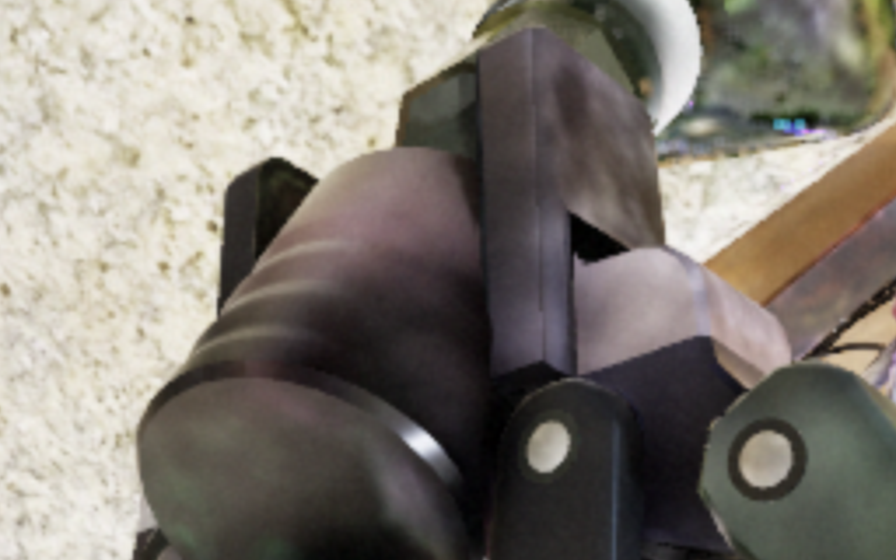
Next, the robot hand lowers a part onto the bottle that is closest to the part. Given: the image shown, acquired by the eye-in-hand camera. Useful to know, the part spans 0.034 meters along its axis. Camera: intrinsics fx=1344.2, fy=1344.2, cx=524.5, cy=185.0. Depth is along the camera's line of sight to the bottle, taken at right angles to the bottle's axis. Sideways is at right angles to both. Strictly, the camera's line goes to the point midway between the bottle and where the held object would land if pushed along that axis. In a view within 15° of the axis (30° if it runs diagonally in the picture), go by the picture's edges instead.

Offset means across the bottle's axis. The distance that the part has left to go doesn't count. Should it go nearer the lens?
No
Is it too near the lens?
Yes
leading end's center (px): (436, 278)
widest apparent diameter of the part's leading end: 303 px
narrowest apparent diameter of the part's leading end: 230 px
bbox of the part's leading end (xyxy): [295, 146, 583, 395]
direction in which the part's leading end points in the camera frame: [0.27, -0.51, 0.82]
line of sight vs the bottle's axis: 31°
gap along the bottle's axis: 33.8 mm
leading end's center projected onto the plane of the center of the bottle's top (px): (546, 160)
